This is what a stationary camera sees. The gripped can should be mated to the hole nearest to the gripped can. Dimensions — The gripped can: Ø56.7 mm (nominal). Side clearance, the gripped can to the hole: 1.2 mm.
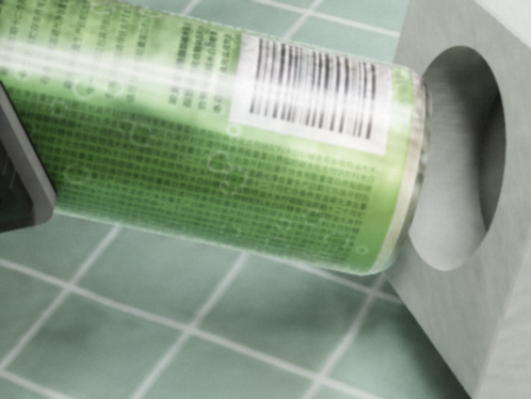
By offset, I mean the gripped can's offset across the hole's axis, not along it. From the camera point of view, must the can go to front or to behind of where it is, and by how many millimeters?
To front, 9.0 mm
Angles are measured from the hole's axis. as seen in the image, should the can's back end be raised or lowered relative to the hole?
it should be lowered.
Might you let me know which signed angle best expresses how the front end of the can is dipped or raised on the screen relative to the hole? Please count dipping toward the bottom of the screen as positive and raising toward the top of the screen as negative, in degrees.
+8°
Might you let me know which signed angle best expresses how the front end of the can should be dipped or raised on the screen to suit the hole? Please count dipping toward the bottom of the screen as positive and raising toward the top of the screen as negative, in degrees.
-8°
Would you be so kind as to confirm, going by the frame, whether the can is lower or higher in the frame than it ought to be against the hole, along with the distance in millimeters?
Lower, 5.6 mm
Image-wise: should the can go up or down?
Up
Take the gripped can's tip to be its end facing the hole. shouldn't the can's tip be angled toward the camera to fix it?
no
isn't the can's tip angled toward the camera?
yes
